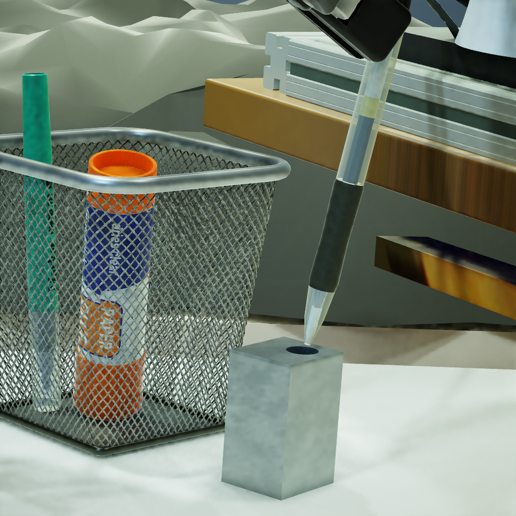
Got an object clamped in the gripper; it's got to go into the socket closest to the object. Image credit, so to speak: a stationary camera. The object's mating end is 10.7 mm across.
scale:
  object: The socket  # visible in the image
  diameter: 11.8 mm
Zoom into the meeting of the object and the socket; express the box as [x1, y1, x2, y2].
[230, 230, 380, 380]
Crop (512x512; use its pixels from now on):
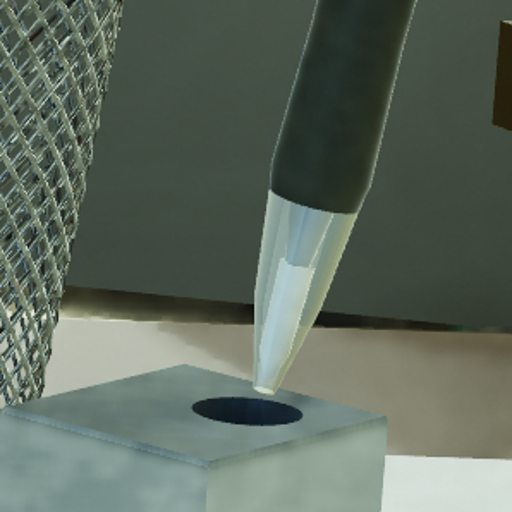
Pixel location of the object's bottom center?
x=264, y=390
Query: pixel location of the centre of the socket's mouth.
x=247, y=411
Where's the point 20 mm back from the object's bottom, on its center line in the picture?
x=311, y=212
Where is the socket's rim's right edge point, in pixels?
x=303, y=415
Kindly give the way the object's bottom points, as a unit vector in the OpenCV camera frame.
[-0.24, 0.95, 0.20]
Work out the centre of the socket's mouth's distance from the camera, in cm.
75.6 cm
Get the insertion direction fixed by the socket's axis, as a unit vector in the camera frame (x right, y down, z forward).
[-0.07, 0.98, 0.20]
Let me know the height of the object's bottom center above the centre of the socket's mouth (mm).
2.0
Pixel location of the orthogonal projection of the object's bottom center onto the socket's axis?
x=248, y=393
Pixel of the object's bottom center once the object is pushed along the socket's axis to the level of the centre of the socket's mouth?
x=262, y=408
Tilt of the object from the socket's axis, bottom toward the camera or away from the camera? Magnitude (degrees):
1° toward
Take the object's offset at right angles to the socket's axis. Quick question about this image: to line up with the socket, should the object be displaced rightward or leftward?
It should be displaced leftward.
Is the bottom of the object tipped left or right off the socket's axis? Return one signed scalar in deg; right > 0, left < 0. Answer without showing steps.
-10
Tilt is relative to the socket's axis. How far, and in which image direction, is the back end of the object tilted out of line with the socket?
10° to the right
